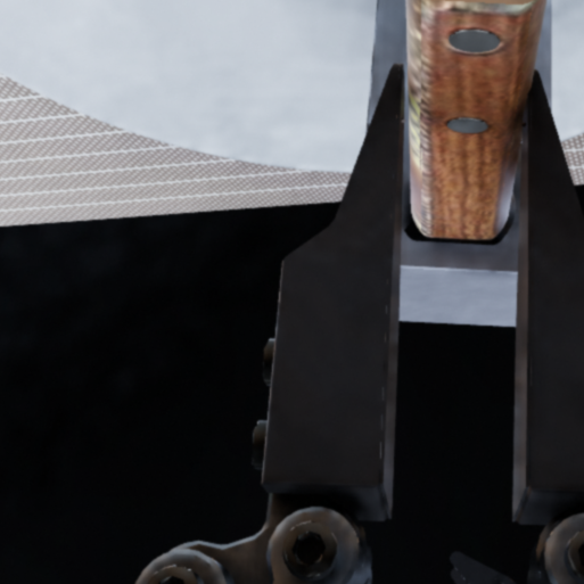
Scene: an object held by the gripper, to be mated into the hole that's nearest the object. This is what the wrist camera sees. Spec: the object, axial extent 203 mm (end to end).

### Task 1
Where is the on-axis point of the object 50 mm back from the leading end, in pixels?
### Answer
[466, 124]

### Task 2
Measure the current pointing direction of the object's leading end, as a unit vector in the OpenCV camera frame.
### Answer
[-0.05, 0.24, 0.97]

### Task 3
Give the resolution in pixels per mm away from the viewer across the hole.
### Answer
4.4

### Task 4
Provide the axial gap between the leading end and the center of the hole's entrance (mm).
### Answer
2 mm

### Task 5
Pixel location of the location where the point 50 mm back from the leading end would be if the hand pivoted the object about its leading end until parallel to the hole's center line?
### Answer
[477, 78]

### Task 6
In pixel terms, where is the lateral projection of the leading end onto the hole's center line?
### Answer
[456, 199]

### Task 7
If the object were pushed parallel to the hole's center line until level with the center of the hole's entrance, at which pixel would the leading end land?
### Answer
[459, 216]

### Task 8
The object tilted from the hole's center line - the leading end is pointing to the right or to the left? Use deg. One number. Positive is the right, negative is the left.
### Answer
1

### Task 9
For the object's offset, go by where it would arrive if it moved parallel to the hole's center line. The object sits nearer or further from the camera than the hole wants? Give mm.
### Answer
Nearer, 3 mm.

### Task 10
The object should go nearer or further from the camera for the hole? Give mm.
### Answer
Further, 3 mm.

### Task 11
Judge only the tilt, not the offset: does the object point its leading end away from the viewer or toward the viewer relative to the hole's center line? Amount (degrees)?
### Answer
away, 9°

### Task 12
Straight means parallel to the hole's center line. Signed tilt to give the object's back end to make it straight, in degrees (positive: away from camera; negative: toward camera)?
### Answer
+9°
